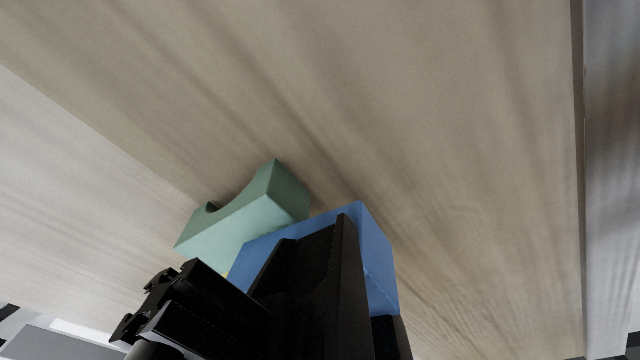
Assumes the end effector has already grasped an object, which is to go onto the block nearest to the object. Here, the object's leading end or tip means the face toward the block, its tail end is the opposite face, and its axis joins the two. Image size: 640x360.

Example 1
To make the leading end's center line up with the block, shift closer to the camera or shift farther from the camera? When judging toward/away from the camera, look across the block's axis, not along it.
farther

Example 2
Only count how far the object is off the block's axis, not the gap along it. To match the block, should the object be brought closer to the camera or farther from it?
Farther
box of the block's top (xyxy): [170, 193, 310, 276]

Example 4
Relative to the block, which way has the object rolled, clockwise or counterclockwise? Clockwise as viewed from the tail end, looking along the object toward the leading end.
clockwise

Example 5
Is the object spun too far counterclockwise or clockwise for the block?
Clockwise

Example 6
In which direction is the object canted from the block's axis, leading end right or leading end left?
right
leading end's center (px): [312, 243]
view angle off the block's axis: 54 deg
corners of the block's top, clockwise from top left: [170, 249], [265, 193], [310, 233], [218, 276]

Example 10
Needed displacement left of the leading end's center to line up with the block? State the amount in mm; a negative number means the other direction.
33.1

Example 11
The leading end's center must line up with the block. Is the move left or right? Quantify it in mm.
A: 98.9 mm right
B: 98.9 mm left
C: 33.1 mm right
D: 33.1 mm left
D
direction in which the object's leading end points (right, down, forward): [0.14, -0.58, 0.80]
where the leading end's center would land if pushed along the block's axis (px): [312, 234]
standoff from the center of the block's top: 5.0 mm
